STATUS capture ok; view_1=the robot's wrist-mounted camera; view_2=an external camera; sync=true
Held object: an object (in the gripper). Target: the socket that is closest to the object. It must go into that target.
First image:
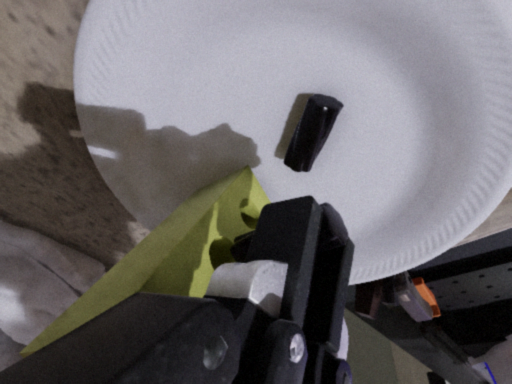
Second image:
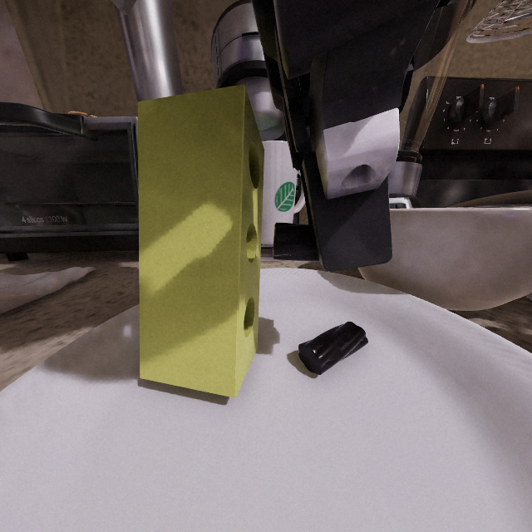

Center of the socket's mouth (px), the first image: (224,255)
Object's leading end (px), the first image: (242,254)
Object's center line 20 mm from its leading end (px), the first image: (283,239)
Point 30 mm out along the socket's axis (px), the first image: (284,237)
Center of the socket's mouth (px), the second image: (252,243)
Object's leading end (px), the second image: (272,241)
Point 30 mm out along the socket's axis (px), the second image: (319,245)
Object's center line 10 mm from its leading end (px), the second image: (294,242)
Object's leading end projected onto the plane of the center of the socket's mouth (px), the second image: (251,240)
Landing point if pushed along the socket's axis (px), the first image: (225,259)
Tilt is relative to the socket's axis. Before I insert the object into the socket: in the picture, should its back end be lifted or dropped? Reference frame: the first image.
Dropped
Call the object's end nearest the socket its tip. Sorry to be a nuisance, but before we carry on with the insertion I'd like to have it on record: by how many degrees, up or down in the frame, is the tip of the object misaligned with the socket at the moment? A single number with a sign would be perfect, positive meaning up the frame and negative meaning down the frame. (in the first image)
-3°
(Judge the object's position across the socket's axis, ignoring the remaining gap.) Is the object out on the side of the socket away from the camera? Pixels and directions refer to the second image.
No
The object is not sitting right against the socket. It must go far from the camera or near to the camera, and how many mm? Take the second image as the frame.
Far from the camera, by 1 mm.
